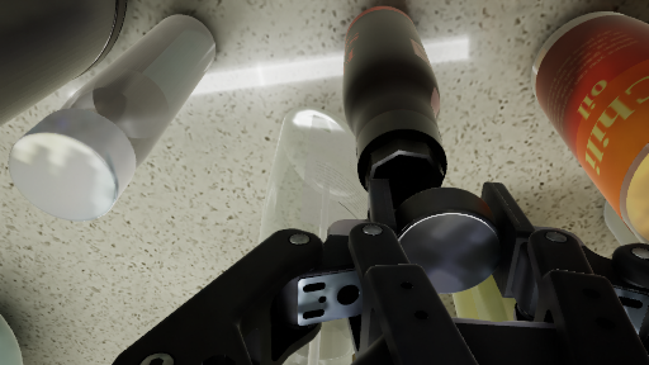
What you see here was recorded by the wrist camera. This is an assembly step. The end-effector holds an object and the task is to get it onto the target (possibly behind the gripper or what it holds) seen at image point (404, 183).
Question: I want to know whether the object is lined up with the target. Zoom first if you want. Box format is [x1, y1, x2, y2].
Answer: [320, 90, 540, 310]
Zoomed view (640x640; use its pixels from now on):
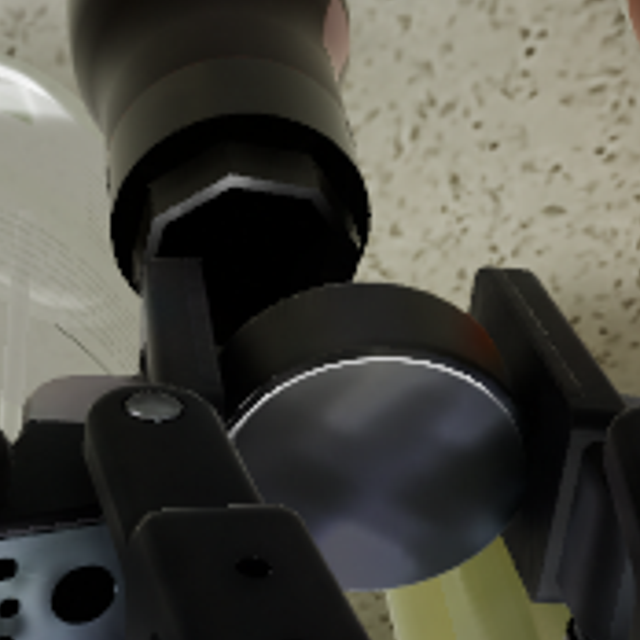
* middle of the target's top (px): (247,272)
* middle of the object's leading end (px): (351,404)
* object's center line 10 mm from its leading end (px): (365,463)
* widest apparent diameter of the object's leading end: 307 px
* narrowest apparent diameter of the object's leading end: 238 px
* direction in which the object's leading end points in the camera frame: [0.06, -0.53, 0.85]

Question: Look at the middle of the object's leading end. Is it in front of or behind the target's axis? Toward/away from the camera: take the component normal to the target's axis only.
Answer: behind

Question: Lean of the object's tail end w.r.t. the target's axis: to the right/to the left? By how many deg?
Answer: 0°
